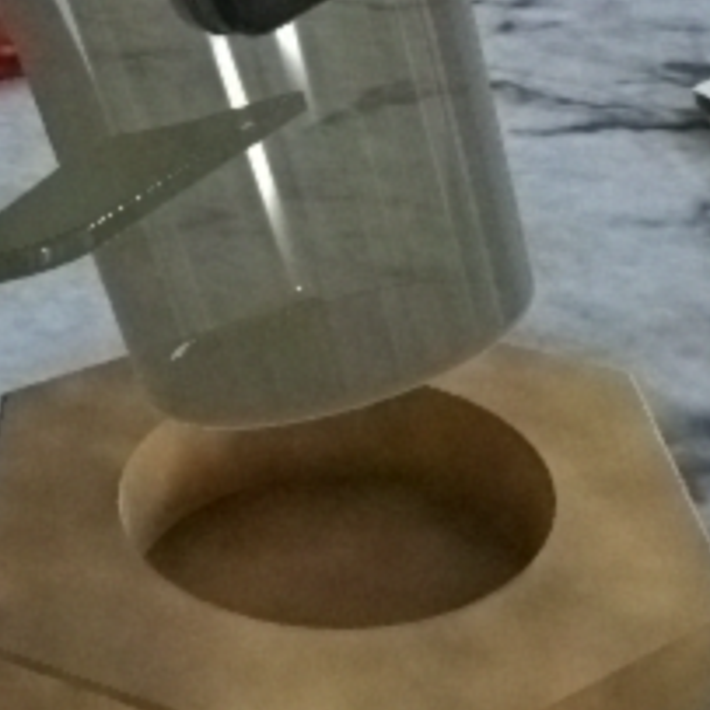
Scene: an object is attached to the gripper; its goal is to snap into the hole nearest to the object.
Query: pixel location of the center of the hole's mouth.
(337, 485)
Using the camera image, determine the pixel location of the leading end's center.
(342, 349)
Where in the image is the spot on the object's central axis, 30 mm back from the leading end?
(263, 81)
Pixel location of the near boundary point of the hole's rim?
(335, 629)
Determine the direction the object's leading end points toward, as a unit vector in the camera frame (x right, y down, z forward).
[0.27, 0.91, 0.32]
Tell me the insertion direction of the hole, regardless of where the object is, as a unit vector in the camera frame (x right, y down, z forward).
[-0.02, 0.86, 0.52]
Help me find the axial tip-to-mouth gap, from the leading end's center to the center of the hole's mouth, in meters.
0.0183 m
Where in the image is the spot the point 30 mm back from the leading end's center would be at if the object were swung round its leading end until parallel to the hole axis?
(346, 85)
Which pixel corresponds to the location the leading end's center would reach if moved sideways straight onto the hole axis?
(339, 347)
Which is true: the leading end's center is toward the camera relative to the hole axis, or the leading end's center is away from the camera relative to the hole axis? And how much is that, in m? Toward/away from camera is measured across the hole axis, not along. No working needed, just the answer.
toward, 0.0003 m
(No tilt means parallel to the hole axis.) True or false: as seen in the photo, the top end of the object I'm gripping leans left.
True
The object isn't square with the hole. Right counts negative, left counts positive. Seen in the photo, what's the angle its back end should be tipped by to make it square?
-17°
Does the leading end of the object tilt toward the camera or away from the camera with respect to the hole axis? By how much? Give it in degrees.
toward, 12°
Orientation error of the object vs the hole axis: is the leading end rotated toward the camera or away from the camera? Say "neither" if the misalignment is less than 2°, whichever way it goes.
toward
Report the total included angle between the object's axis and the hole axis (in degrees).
21°
